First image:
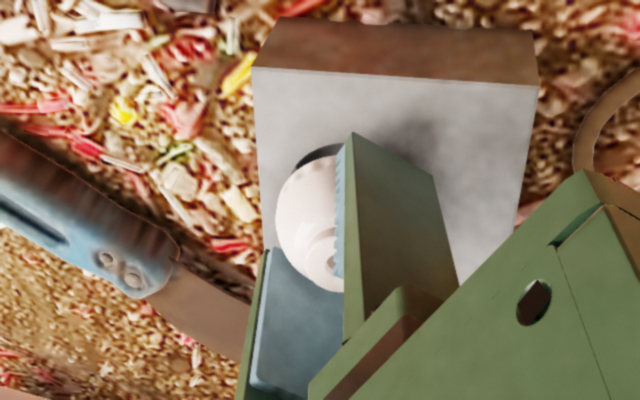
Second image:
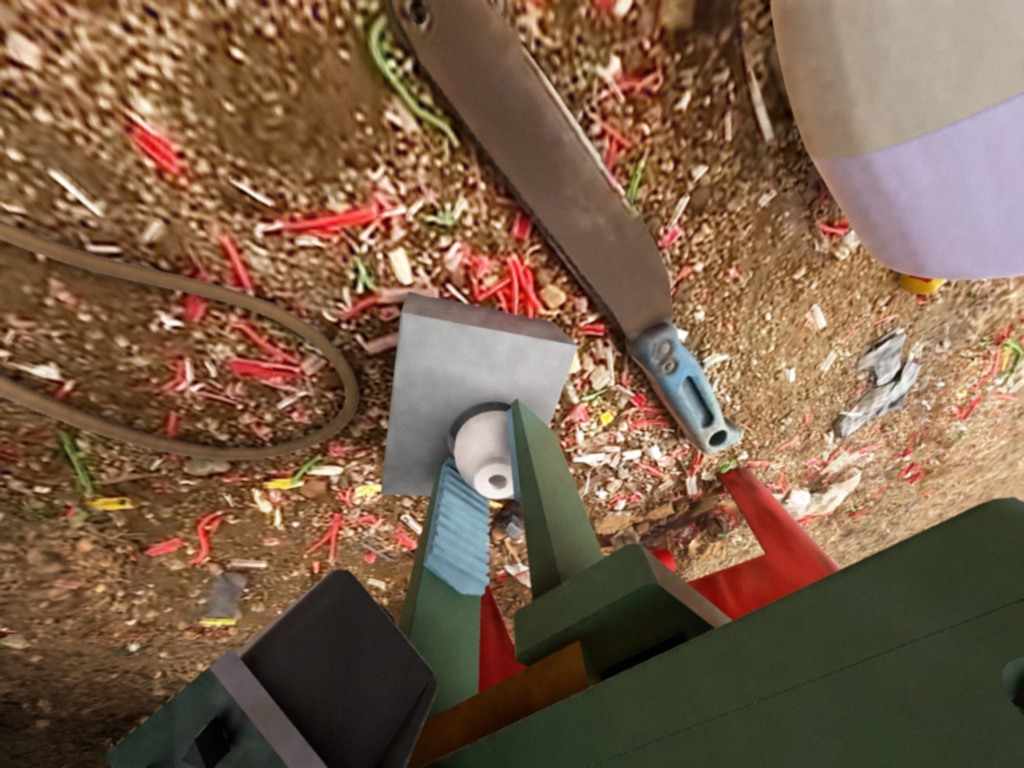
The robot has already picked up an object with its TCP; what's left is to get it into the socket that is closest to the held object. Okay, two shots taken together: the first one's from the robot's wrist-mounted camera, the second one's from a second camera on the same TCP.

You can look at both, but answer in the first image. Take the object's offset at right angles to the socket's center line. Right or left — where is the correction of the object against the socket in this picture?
Right
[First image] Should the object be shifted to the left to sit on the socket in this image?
No
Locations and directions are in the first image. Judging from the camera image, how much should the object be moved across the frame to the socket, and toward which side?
2.2 mm toward the right
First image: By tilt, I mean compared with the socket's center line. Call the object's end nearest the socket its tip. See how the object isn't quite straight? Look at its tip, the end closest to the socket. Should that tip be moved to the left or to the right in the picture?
Right
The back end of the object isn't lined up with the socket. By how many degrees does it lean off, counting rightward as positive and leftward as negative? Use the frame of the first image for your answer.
+7°
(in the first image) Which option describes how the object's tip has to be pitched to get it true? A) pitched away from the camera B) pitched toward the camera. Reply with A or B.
B
